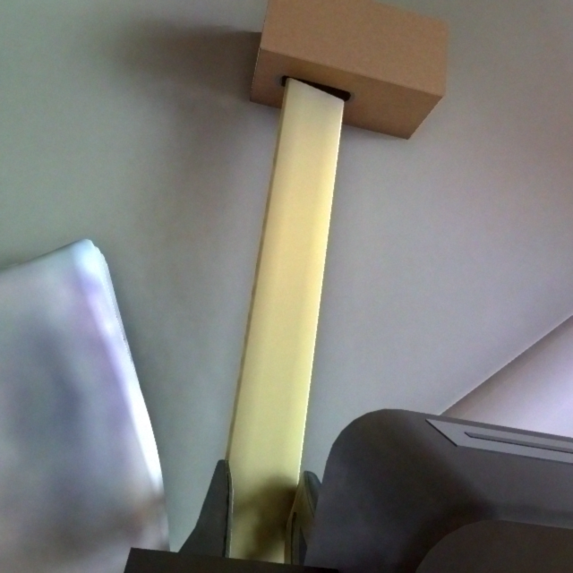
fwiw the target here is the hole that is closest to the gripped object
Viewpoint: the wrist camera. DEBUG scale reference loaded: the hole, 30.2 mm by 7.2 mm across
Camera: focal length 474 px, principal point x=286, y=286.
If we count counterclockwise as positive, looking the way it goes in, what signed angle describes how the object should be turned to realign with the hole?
12°
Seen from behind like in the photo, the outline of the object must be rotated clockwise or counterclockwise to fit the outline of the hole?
counterclockwise
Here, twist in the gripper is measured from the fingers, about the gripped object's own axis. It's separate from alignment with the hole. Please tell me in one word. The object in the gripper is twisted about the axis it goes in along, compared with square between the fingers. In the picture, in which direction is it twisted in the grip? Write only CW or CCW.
CW
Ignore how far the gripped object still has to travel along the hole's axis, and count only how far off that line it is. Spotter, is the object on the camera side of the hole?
Yes
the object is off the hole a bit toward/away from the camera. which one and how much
toward, 1.6 mm
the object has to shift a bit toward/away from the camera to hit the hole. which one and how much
away, 1.6 mm
